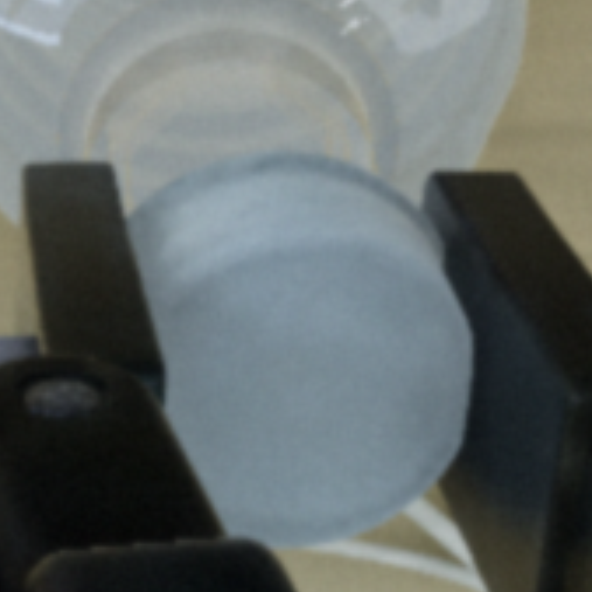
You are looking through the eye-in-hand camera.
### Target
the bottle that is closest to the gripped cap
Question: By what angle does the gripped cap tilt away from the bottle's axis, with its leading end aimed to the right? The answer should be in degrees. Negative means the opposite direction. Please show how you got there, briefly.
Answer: Leading end at (268, 321)
10 mm back along its center line: (291, 385)
If it were straight, that would be at (274, 386)
The difference has a component of 17.4 px to the right
At about 13.95 px/mm, that's 17.4 / 13.95 = 1.2 mm
Its rear end leans asin(1.2 / 10) = 7° that way, so its leading end points to the left
Answer: -7
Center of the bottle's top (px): (229, 197)
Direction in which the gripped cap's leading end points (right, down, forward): [0.00, -0.38, 0.93]
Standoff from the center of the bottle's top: 20.6 mm
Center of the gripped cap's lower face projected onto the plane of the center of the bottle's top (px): (257, 206)
